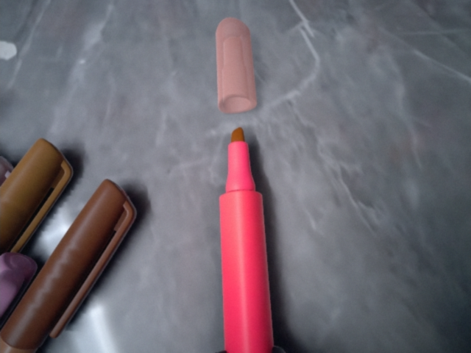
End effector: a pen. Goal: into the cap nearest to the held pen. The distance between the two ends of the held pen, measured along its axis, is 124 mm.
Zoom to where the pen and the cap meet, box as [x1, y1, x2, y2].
[170, 70, 290, 190]
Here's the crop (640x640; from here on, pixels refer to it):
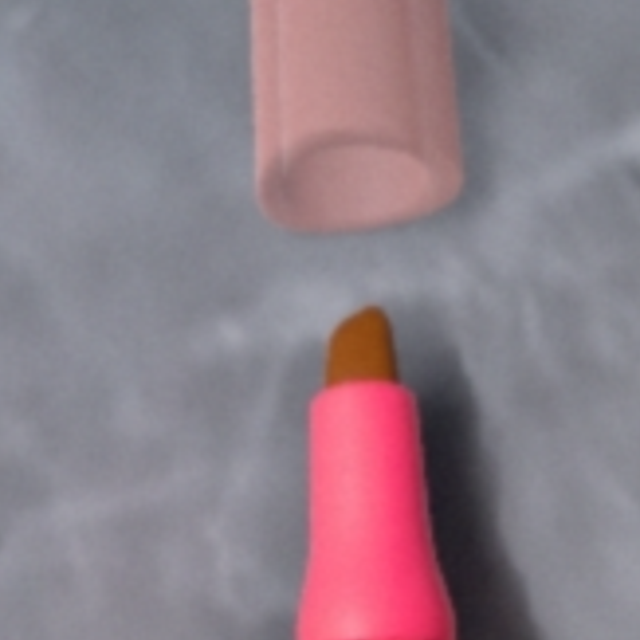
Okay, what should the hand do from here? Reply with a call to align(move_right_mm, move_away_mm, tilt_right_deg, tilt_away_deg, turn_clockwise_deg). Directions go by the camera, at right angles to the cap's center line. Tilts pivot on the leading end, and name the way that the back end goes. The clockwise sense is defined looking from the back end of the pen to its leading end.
align(-0.1, 2.1, 0, 1, 0)
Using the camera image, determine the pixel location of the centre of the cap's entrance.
(355, 185)
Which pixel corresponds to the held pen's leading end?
(364, 305)
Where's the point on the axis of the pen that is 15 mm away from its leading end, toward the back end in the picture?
(375, 505)
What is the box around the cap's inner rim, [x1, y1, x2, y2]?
[284, 148, 425, 220]
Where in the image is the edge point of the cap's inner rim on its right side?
(426, 180)
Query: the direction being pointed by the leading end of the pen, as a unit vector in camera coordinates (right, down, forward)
[-0.05, -0.96, 0.27]
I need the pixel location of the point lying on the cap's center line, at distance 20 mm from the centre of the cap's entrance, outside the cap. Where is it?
(370, 437)
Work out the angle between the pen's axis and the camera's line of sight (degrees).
64.5
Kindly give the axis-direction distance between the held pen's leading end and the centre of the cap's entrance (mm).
11
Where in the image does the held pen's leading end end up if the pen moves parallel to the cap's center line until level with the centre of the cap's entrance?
(355, 170)
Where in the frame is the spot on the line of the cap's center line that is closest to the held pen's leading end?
(363, 318)
